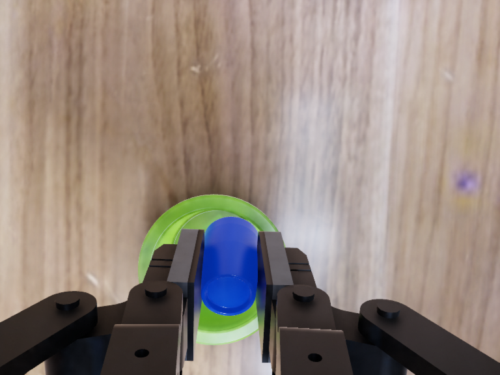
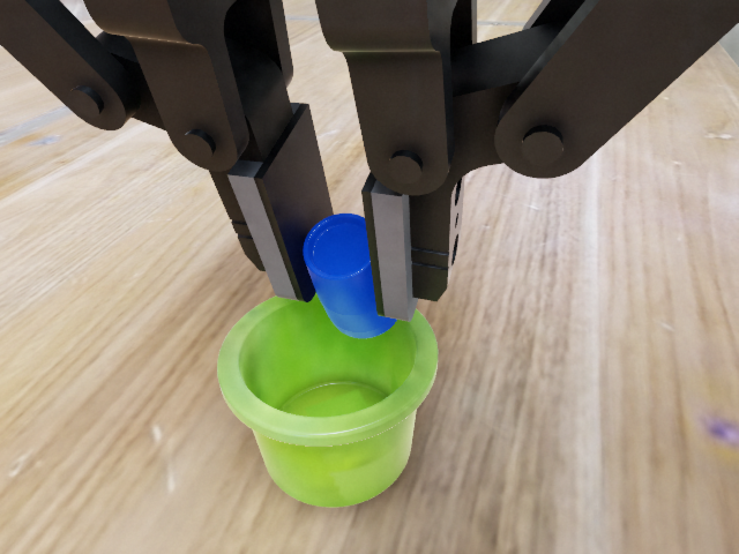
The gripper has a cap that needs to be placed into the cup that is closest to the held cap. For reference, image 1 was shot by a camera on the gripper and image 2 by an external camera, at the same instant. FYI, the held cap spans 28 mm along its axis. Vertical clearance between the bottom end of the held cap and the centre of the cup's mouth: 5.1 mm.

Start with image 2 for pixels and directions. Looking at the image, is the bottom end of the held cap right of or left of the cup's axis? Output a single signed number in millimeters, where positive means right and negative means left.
9.7
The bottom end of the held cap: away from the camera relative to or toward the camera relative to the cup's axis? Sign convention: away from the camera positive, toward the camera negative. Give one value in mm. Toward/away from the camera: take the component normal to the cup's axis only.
8.5
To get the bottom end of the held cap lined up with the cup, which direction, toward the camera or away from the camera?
Toward
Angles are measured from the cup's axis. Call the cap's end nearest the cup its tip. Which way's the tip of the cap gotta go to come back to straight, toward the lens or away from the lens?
Toward
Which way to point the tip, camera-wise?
Toward the camera.
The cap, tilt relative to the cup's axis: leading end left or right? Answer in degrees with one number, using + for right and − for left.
11
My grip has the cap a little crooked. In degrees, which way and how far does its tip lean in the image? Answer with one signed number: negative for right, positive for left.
-11°
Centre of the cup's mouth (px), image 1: (213, 270)
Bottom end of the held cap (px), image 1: (231, 239)
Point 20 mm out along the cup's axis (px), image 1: (210, 283)
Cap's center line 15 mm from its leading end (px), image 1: (229, 268)
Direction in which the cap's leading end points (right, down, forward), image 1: [0.01, -0.50, 0.87]
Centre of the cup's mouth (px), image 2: (328, 346)
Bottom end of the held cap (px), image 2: (365, 303)
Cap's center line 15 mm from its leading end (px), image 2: (353, 274)
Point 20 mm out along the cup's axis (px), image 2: (321, 277)
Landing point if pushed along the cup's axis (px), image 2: (366, 320)
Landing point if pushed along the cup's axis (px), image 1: (231, 237)
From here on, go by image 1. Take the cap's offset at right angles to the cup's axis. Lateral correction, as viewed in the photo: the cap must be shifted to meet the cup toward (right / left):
Left
